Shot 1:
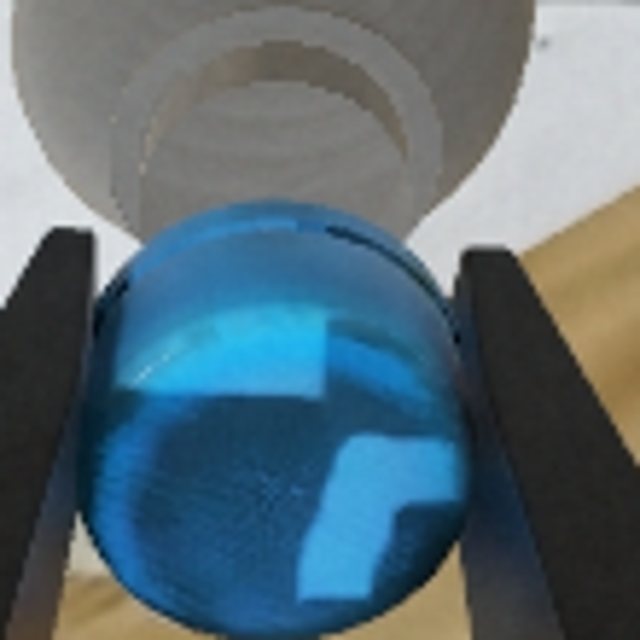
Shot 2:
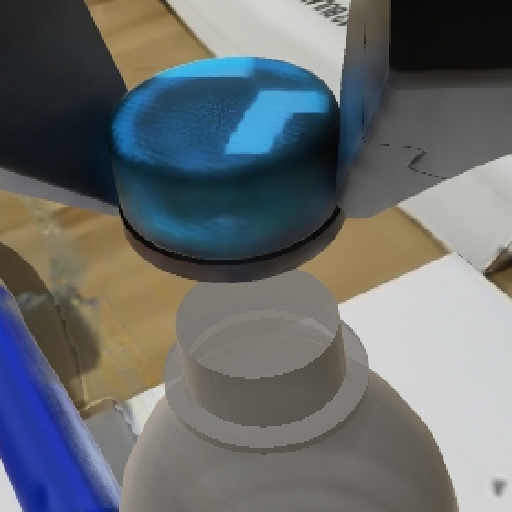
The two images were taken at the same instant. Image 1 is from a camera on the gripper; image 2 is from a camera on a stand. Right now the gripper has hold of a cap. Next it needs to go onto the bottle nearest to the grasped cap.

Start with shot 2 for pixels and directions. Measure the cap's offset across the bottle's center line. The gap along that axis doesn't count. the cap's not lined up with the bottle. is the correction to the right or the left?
to the right
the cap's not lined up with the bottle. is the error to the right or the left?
to the left
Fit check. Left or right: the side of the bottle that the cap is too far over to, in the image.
Left
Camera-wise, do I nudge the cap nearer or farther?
farther
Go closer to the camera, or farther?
Farther.
